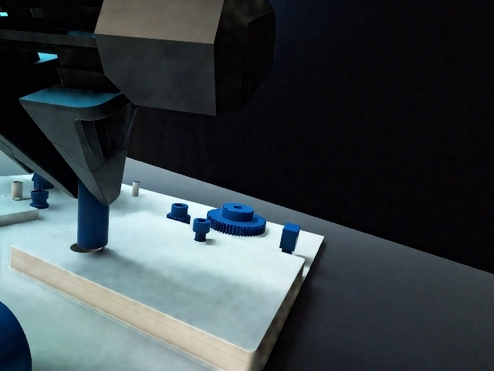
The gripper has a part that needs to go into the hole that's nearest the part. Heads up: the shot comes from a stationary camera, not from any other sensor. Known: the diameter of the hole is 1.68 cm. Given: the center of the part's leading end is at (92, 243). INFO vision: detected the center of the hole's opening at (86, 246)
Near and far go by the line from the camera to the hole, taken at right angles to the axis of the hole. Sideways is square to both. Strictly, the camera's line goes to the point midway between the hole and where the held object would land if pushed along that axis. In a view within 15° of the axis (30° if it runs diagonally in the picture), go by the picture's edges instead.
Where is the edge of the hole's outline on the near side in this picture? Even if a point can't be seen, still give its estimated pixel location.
(86, 252)

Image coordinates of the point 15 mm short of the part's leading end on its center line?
(93, 219)

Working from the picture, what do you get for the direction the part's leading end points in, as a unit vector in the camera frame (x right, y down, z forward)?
[-0.14, 0.97, 0.20]

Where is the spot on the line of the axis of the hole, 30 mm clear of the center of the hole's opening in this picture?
(89, 198)

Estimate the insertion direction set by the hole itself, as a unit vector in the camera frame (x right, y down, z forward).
[-0.15, 0.97, 0.16]

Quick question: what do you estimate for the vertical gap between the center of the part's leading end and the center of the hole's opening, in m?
0.0037

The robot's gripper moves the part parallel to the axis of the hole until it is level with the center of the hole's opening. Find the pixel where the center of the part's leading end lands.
(92, 249)

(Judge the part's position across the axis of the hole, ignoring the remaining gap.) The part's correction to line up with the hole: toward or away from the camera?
Away

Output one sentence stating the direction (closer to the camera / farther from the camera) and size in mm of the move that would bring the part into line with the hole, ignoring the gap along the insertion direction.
Move it 5.1 mm farther from the camera.

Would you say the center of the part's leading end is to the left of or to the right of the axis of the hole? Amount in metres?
0.0032 m right

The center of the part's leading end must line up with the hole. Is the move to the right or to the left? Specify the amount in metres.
0.0032 m left
